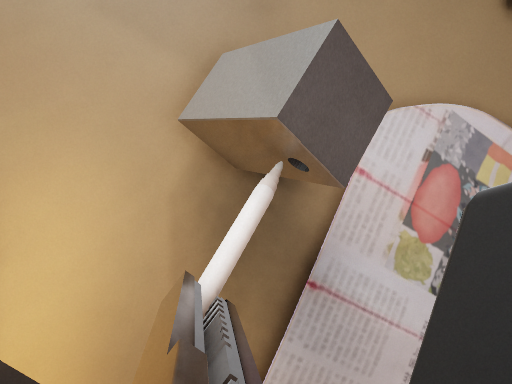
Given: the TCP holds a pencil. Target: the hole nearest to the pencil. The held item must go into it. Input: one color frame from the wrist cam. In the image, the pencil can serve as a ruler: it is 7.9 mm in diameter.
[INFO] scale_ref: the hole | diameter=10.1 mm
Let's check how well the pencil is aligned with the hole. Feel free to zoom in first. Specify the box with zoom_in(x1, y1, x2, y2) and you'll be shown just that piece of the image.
zoom_in(210, 120, 330, 240)
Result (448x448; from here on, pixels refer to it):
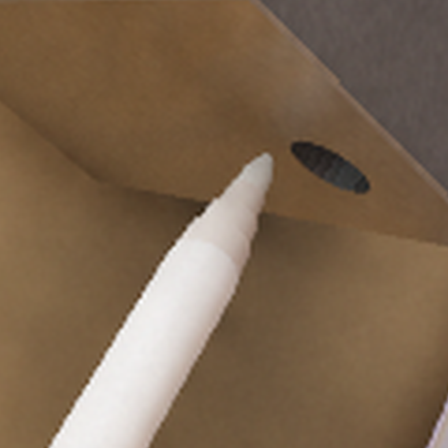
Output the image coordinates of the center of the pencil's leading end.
(268, 157)
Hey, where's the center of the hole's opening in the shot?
(330, 167)
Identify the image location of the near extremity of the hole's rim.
(338, 154)
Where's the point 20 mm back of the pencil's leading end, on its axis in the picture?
(193, 285)
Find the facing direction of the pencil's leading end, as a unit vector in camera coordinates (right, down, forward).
[0.43, -0.71, 0.56]
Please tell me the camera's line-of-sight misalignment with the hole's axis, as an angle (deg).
71.4 degrees
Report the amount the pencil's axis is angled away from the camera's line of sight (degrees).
49.9 degrees
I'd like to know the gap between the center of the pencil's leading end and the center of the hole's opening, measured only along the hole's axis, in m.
0.0025 m
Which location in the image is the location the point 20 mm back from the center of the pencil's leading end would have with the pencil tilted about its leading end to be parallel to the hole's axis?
(177, 308)
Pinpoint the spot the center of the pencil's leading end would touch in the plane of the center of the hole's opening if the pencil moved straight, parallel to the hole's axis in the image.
(279, 139)
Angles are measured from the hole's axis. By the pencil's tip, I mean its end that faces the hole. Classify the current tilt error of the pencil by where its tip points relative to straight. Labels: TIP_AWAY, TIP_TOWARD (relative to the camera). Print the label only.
TIP_AWAY
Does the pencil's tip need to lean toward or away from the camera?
It needs to lean toward the camera.
